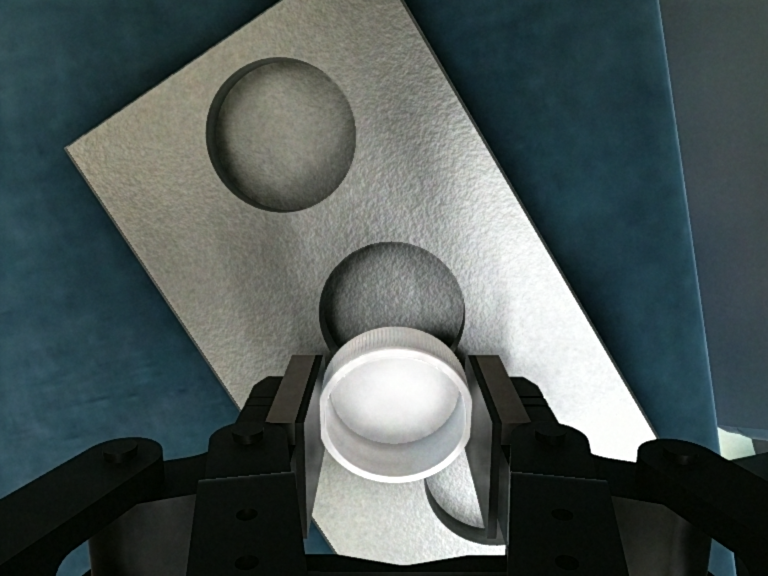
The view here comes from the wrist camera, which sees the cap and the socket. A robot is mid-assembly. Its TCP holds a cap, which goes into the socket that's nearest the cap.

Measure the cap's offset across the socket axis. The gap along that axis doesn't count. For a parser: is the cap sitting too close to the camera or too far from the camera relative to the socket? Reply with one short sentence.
It is too far from the camera.
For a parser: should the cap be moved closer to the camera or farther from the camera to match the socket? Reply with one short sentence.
It should be moved closer to the camera.
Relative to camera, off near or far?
Far
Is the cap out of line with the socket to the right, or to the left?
right
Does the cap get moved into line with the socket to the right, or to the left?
left
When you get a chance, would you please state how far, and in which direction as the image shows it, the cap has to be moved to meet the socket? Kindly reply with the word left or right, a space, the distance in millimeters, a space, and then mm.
left 3.6 mm
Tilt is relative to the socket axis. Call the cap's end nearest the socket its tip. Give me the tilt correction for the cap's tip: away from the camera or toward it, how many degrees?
Away from the camera, 12°
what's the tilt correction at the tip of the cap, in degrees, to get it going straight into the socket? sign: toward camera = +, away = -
-12°
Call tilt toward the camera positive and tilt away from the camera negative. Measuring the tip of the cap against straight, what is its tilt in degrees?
+12°
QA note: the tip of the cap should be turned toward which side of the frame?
Right
